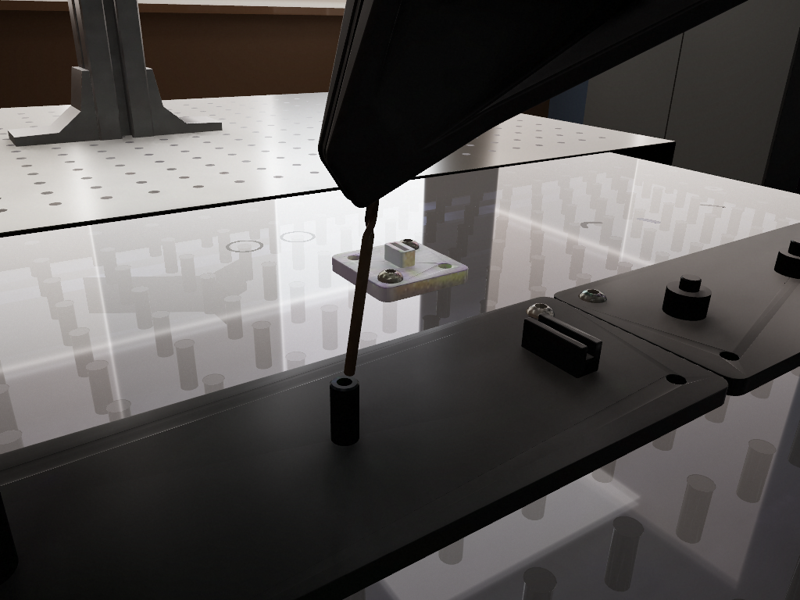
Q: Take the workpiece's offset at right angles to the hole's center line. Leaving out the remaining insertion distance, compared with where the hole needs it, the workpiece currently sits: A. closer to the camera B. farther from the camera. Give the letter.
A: A
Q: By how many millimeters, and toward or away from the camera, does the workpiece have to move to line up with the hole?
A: 5.0 mm away from the camera.
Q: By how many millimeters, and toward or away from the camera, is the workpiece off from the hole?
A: 5.0 mm toward the camera.
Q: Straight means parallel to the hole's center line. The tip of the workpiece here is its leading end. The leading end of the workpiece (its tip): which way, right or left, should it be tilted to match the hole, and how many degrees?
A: Right, 7.4°
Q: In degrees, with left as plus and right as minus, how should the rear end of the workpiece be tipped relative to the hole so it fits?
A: +7.4°
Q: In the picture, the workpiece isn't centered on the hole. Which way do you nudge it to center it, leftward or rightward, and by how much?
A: Leftward, 1.0 mm
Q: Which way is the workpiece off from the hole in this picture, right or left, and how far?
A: Right, 1.0 mm
